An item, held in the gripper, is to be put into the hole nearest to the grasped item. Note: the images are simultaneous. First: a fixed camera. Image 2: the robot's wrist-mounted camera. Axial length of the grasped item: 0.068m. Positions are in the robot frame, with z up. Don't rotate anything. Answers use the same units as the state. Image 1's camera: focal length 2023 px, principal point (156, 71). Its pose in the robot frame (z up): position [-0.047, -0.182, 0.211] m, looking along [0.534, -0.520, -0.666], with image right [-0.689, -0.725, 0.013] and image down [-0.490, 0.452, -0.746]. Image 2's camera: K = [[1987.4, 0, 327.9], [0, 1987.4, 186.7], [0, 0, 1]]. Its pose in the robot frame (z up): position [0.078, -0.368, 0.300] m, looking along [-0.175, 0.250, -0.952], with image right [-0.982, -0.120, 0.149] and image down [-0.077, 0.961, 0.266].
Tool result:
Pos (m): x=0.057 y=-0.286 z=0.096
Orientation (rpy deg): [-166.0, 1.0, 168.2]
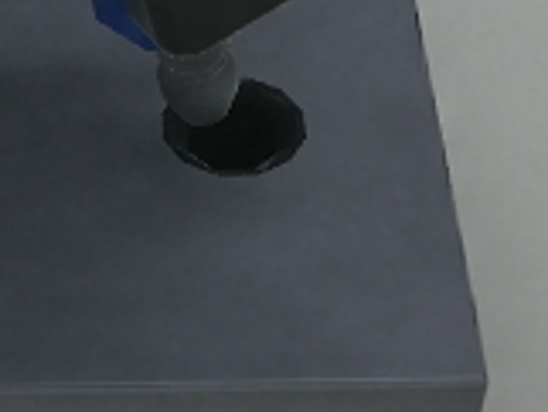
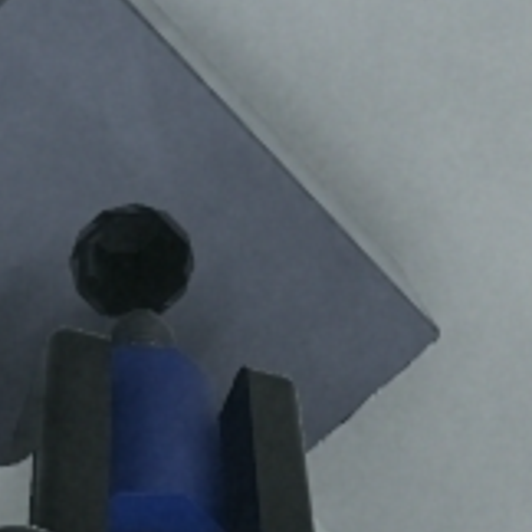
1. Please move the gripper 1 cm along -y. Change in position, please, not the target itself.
x=0.000 y=-0.010 z=0.000
